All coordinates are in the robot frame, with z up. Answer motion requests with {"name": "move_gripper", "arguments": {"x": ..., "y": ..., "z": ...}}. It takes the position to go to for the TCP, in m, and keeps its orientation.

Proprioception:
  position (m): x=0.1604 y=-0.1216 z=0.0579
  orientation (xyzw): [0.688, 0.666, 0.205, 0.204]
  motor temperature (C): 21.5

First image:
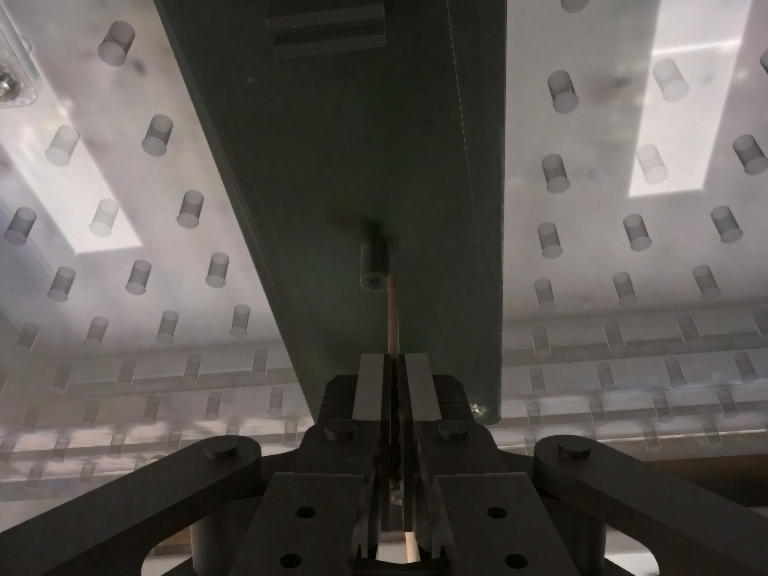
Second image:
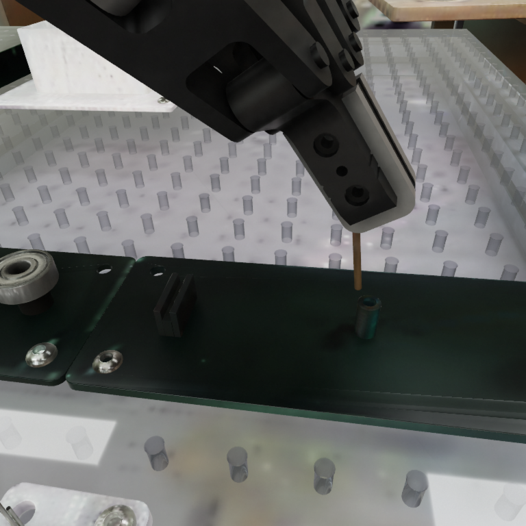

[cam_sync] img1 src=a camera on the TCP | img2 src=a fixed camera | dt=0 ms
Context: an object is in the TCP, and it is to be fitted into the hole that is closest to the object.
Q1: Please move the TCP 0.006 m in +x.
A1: {"name": "move_gripper", "arguments": {"x": 0.1664, "y": -0.1216, "z": 0.0579}}
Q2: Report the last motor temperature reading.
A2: 21.5 C
